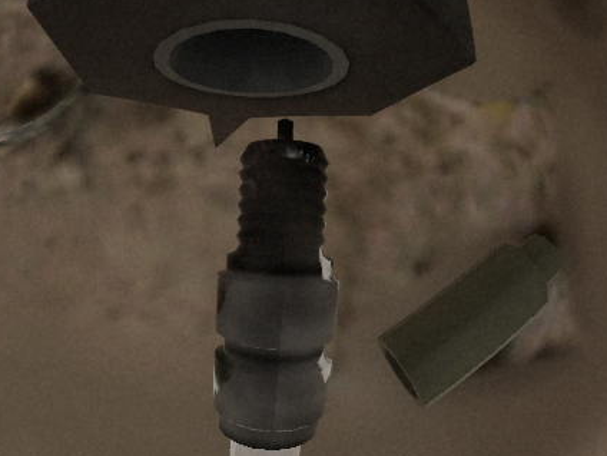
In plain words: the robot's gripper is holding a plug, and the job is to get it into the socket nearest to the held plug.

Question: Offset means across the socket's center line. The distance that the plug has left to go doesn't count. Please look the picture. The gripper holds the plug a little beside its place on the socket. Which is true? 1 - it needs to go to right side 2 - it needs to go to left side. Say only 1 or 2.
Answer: 2

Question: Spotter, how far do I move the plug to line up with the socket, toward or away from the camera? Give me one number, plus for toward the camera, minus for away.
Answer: +8 mm

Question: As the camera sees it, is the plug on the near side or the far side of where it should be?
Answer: the far side

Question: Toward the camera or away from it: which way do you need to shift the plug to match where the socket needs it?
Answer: Toward
